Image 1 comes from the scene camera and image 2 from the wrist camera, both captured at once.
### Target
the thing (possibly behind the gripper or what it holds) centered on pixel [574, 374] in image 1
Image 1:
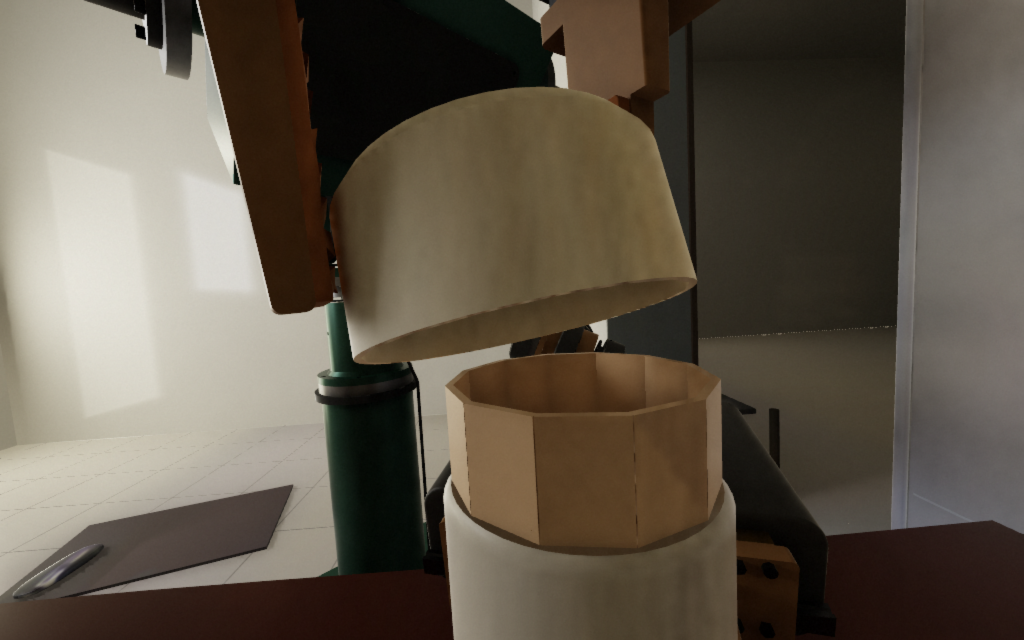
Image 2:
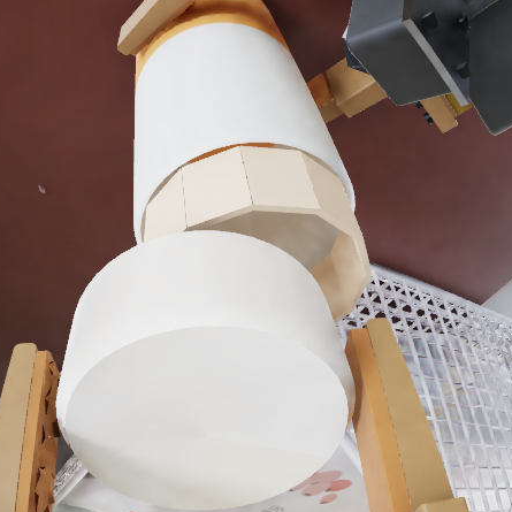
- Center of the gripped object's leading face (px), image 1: (525, 329)
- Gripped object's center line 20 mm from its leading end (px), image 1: (498, 213)
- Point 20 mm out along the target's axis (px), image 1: (570, 266)
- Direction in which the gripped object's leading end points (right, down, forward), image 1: [0.22, 0.97, -0.13]
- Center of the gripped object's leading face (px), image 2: (202, 344)
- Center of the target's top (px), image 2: (259, 291)
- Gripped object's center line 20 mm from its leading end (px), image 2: (206, 421)
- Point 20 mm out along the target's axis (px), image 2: (275, 374)
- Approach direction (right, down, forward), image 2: [-0.06, -0.77, 0.63]
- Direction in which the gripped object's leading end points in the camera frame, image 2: [-0.01, -0.59, 0.81]
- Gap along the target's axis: 10 mm
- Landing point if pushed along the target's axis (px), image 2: (198, 305)
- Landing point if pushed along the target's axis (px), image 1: (528, 390)
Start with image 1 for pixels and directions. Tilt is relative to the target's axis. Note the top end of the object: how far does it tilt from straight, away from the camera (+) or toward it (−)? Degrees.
11°
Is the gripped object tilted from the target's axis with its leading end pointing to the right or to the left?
Right
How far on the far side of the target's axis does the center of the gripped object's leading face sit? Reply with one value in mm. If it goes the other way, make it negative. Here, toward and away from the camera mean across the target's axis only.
-10
